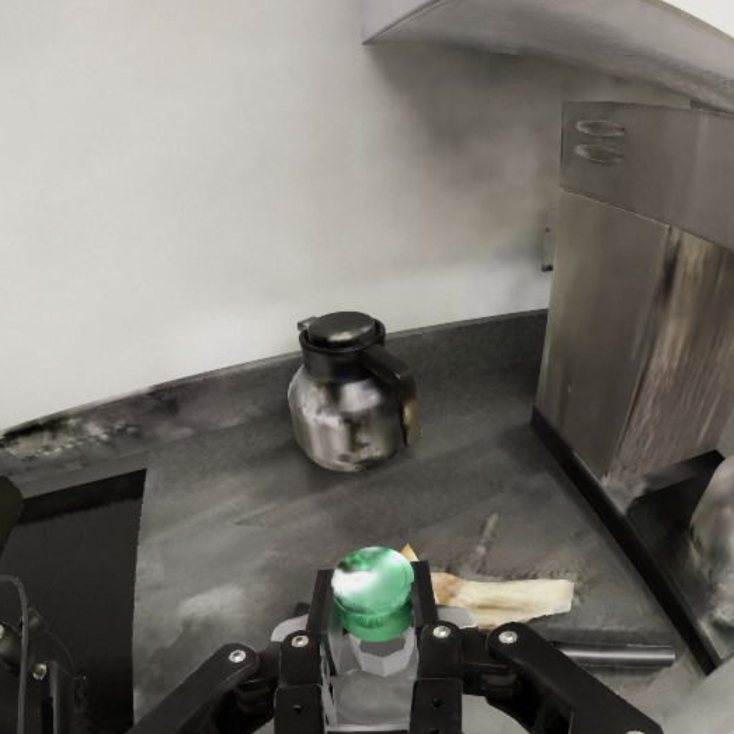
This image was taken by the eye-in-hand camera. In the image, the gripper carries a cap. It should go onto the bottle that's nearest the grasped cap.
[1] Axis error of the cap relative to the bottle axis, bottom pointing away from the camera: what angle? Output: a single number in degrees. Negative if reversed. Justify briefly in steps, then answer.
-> If it were straight, the cap would be seen about 31° from end-on
It's seen about 32° from end-on
Its back end leans 32 - 31 = 1° away from the camera, so its bottom points towards the camera
Answer: -1
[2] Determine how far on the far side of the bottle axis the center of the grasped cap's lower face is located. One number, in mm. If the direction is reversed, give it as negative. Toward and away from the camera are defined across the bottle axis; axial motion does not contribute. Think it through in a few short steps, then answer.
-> Bottom at (377, 607), bottle at (381, 632)
Gap along the axis ≈ 9.9 mm
Pushed straight on, it lands at (379, 620)
Its miss has a component of 12.9 px away from the camera
Scale that way ≈ 2.16 px/mm
Offset = 12.9 / 2.16 = 6.0 mm
Answer: 6.0
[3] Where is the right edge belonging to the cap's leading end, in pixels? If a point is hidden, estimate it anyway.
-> (417, 602)
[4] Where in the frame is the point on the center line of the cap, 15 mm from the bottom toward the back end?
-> (373, 586)
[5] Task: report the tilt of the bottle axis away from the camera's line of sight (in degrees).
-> 28°
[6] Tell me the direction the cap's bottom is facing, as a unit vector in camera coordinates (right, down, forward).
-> [0.11, 0.79, 0.60]
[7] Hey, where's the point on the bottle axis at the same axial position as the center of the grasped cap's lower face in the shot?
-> (380, 621)
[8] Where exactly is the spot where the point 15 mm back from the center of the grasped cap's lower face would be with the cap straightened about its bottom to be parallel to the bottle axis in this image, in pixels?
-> (375, 586)
